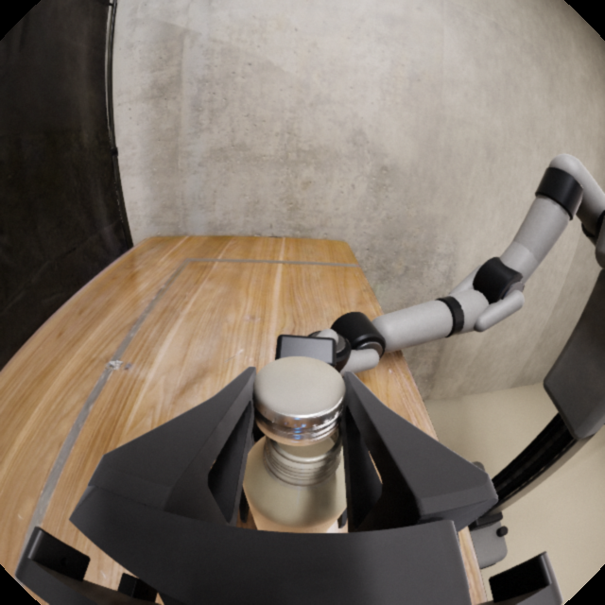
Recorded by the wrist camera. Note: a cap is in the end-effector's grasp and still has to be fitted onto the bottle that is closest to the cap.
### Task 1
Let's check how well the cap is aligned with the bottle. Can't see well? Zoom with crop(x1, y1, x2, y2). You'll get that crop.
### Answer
crop(210, 340, 360, 490)
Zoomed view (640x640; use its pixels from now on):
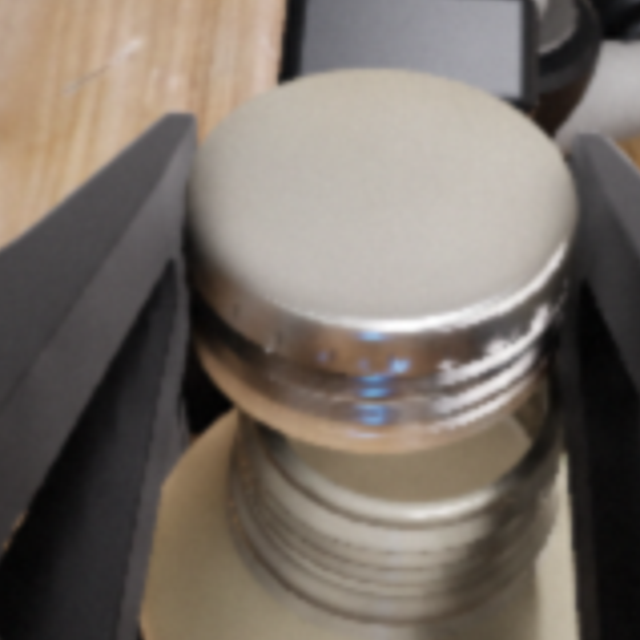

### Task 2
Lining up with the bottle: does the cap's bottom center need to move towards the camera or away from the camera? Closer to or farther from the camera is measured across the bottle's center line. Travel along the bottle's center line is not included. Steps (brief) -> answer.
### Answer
Bottom at [375, 301], bottle at [408, 377]
Gap along the axis ≈ 4.7 mm
Pushed straight on, it lands at [373, 327]
Its miss has a component of 46.1 px away from the camera
Scale that way ≈ 7.76 px/mm
Offset = 46.1 / 7.76 = 5.9 mm
Final answer: Towards

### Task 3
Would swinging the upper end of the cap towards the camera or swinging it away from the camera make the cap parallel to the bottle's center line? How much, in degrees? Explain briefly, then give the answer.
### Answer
If it were straight, the cap would be seen about 37° from end-on
It's seen about 42° from end-on
Its upper end leans 42 - 37 = 5° away from the camera, so its bottom points towards the camera
Final answer: 5° towards

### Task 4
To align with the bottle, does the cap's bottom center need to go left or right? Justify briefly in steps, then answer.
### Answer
Bottom at [375, 301], bottle at [408, 377]
Gap along the axis ≈ 4.7 mm
Pushed straight on, it lands at [373, 327]
Its miss has a component of 41.1 px left
Scale that way ≈ 9.64 px/mm
Offset = 41.1 / 9.64 = 4.3 mm
Final answer: Right
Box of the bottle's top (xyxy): [245, 253, 568, 520]
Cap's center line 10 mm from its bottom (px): [379, 233]
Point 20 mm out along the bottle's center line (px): [425, 258]
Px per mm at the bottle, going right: 9.8
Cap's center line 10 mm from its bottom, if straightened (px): [381, 240]
